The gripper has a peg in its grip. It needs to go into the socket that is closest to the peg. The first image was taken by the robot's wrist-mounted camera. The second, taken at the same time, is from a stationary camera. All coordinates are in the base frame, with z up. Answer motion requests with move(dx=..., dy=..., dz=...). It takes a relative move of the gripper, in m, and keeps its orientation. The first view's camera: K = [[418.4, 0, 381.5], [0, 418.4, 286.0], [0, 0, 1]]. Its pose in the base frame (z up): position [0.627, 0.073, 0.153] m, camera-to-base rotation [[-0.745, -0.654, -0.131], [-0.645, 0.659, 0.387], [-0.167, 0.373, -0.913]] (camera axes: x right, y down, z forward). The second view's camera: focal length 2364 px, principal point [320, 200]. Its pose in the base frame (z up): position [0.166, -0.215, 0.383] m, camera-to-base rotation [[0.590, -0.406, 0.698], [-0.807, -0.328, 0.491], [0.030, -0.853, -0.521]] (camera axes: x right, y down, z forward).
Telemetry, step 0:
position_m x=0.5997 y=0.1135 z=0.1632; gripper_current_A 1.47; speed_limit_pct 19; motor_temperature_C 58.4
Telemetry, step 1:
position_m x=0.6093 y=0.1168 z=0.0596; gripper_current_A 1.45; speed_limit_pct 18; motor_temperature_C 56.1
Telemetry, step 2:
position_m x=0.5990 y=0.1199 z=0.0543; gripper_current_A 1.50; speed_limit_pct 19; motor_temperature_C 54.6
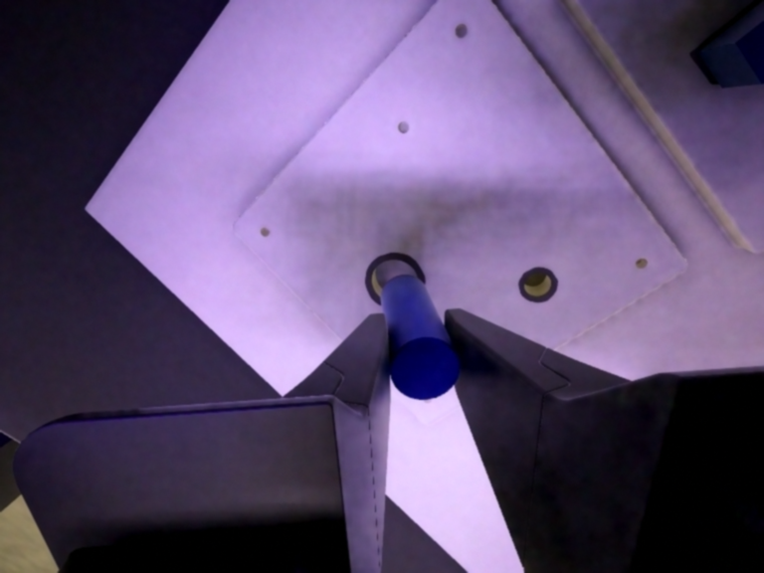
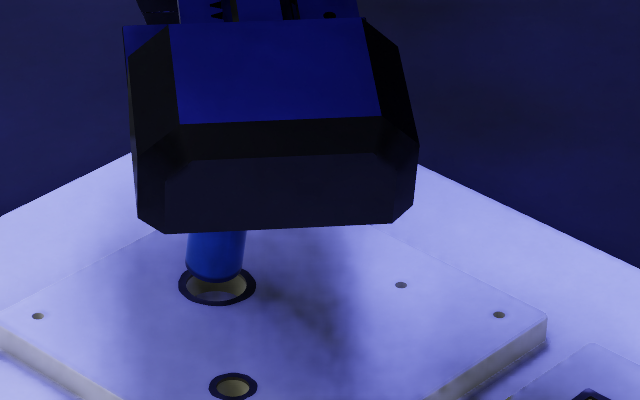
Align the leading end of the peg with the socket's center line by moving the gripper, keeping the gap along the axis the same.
move(dx=0.0042, dy=0.0022, dz=0.0000)
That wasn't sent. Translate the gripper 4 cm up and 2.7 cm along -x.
move(dx=-0.0270, dy=0.0000, dz=0.0400)
